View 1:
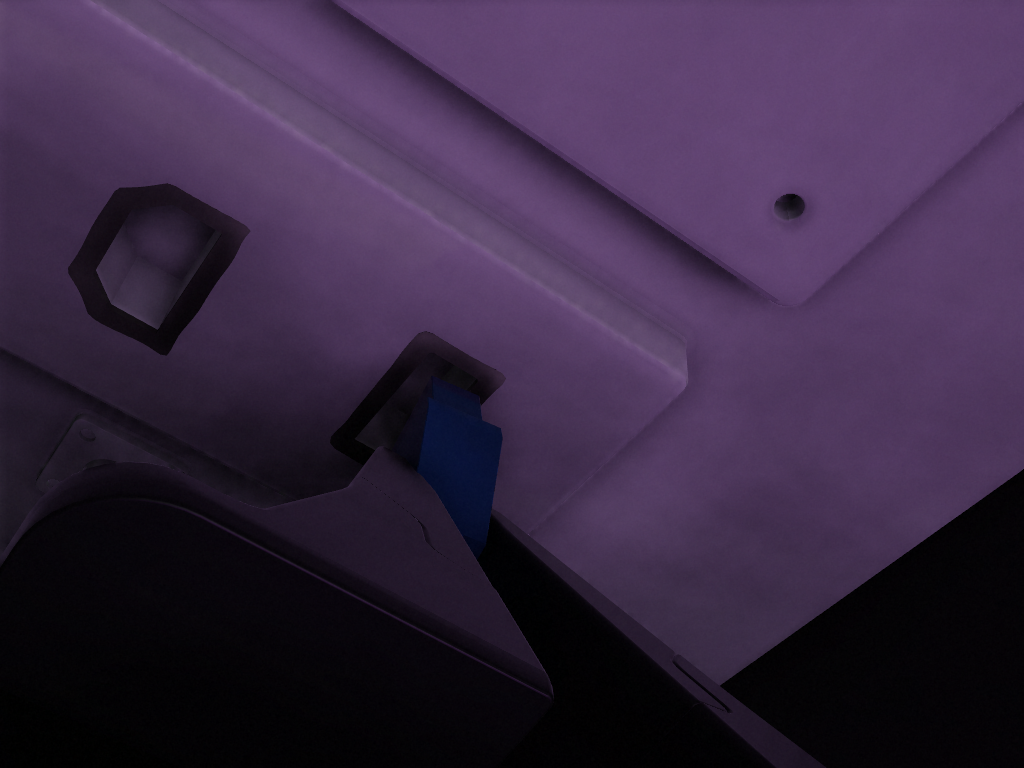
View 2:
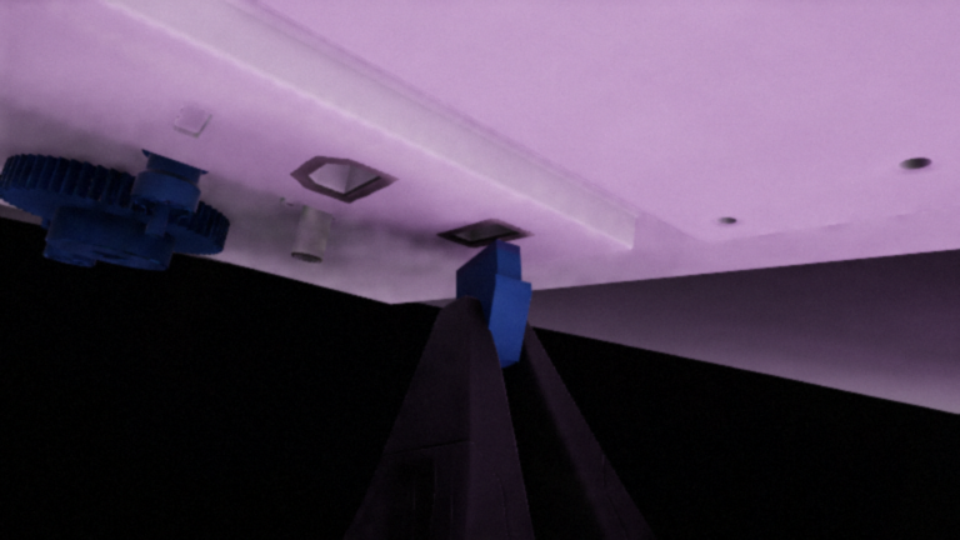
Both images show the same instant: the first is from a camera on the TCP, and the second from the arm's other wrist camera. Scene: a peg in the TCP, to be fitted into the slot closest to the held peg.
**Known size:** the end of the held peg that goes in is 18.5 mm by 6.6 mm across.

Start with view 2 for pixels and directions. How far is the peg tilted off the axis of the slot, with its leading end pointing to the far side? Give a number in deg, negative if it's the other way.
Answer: 13

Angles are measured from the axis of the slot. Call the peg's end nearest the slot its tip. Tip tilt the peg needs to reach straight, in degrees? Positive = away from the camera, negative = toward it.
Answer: -13°

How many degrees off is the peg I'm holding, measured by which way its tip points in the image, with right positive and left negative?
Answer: -9°

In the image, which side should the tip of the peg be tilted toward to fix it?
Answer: Right

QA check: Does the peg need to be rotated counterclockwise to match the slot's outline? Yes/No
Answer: No

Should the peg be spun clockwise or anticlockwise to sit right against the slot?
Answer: clockwise

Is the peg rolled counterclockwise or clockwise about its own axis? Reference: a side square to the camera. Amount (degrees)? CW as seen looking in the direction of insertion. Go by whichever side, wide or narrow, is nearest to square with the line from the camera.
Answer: clockwise, 33°

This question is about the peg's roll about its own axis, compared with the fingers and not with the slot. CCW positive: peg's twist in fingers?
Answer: +8°

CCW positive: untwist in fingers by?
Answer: -8°

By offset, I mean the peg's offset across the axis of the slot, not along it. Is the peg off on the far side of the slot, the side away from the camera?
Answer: Yes
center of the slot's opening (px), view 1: (413, 412)
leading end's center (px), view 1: (423, 445)
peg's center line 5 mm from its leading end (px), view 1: (423, 465)
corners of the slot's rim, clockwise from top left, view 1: (430, 350), (480, 380), (397, 468), (350, 442)
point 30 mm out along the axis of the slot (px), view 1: (378, 588)
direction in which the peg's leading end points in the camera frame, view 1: [-0.09, -0.44, 0.89]
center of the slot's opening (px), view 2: (482, 234)
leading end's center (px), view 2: (486, 258)
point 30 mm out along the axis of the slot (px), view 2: (463, 359)
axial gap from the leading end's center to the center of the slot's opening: 5.5 mm
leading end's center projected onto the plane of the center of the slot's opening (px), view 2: (490, 237)
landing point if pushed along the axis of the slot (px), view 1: (428, 416)
